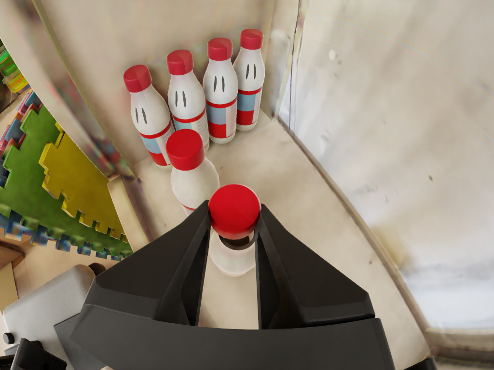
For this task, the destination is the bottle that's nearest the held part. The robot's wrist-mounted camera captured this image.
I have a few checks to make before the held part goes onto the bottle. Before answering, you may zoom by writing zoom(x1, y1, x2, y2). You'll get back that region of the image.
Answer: zoom(180, 170, 290, 280)
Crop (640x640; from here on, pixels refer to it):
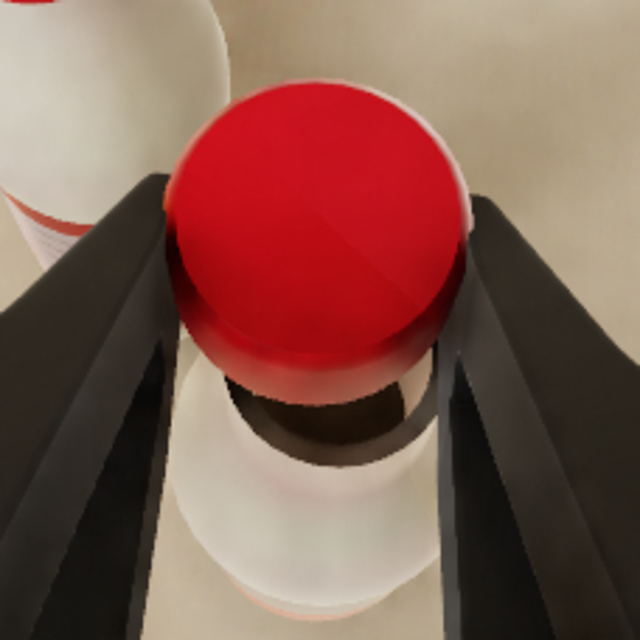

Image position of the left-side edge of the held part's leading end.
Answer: (170, 260)

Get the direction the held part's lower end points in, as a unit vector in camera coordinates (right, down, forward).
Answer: [-0.08, 0.40, 0.91]

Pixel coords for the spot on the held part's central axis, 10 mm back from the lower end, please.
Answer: (316, 231)

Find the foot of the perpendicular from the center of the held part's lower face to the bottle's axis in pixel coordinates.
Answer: (340, 336)

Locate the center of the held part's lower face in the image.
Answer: (314, 265)

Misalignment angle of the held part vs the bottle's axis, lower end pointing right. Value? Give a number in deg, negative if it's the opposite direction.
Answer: 0

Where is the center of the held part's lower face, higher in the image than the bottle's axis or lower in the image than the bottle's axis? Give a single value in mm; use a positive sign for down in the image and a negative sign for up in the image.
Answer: -6

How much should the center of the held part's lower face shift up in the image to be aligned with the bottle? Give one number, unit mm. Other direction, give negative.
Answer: -6

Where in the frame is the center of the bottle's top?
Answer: (338, 352)

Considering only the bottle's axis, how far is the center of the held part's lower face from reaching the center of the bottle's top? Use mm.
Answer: Unclear from nearly end-on: roughly 1 to 14 mm. A side view would help.

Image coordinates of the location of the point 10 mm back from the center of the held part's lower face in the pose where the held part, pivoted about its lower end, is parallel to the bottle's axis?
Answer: (316, 228)
